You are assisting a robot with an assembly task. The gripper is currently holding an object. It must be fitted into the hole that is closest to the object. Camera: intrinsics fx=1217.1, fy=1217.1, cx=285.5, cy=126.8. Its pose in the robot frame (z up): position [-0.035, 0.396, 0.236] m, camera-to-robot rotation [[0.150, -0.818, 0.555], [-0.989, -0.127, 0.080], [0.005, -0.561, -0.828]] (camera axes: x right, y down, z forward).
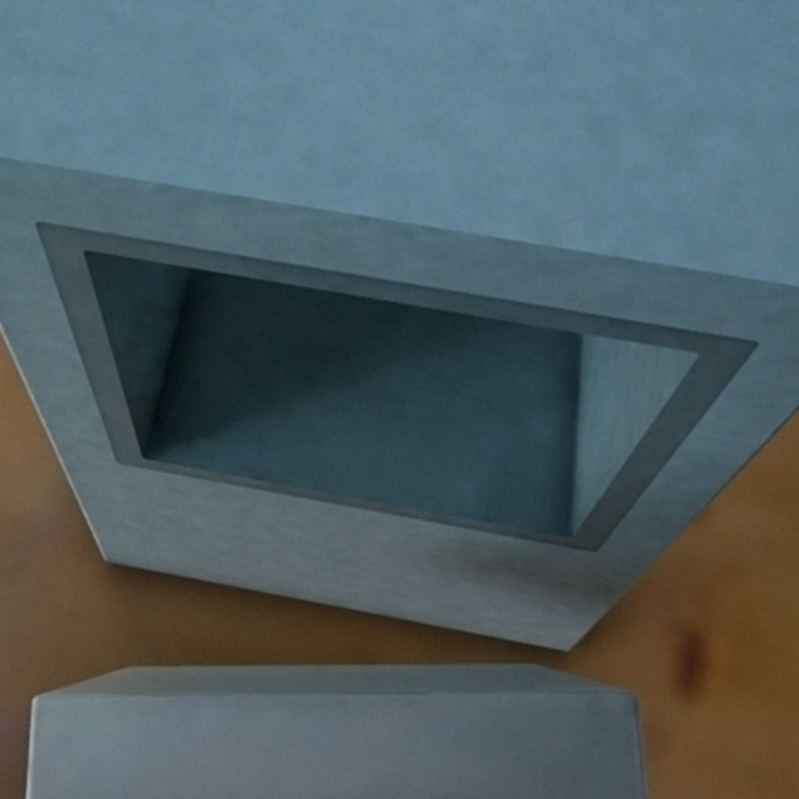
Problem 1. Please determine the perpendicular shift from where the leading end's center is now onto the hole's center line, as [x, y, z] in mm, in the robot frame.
[0.0, 0.9, 18.9]
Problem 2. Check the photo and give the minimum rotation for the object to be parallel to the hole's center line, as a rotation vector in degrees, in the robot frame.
[0, 13, -11]
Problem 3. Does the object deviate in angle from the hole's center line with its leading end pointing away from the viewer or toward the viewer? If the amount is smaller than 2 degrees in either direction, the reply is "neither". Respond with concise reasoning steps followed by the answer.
If it were straight, the object would be seen about 80° from end-on
It's seen about 93° from end-on
Its tail end leans 93 - 80 = 13° away from the viewer, so its leading end points toward the viewer
Answer: Toward
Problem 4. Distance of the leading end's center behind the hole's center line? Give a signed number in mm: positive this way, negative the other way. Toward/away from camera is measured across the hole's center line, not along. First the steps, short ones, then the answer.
Leading end at [332, 676], hole at [365, 416]
Gap along the axis ≈ 25.5 mm
Pushed straight in, it lands at [363, 470]
Its miss has a component of 53.0 px away from the viewer
Scale that way ≈ 2.8 px/mm
Offset = 53.0 / 2.8 = 18.9 mm
Answer: 18.9
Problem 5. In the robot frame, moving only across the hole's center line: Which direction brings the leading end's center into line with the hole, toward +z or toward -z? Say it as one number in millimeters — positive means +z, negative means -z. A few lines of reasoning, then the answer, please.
Move to the right ≈ -0.8 mm, along [-0.03, -1.00, 0.01]
Move away from the viewer ≈ -18.9 mm, along [0.00, -0.01, -1.00]
z: -0.8 × 0.01 + -18.9 × -1.0 = 18.9 mm
Answer: 18.9
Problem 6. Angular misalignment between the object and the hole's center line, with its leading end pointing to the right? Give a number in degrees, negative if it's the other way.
-11
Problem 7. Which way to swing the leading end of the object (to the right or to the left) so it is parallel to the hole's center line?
Right
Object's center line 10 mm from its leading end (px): [333, 770]
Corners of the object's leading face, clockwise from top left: [31, 695], [126, 666], [537, 663], [639, 692]
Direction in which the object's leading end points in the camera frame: [-0.01, -0.93, 0.37]
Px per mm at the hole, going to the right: 8.5
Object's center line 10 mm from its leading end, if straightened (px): [317, 768]
